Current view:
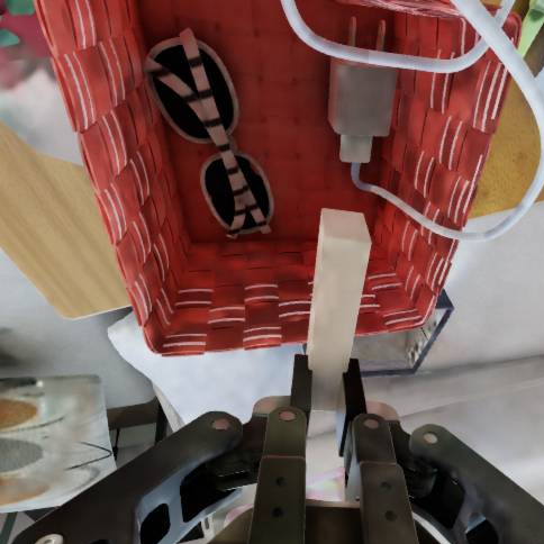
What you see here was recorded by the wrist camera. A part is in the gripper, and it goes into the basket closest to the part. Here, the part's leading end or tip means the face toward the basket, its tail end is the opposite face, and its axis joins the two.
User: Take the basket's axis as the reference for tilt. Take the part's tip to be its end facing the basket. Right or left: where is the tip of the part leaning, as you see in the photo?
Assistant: right
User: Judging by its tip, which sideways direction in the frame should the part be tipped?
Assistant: Left
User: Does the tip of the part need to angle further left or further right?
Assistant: Further left
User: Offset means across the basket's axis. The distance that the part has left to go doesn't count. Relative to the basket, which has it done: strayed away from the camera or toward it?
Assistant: away
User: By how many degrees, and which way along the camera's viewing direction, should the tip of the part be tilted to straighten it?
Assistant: 8° toward the camera
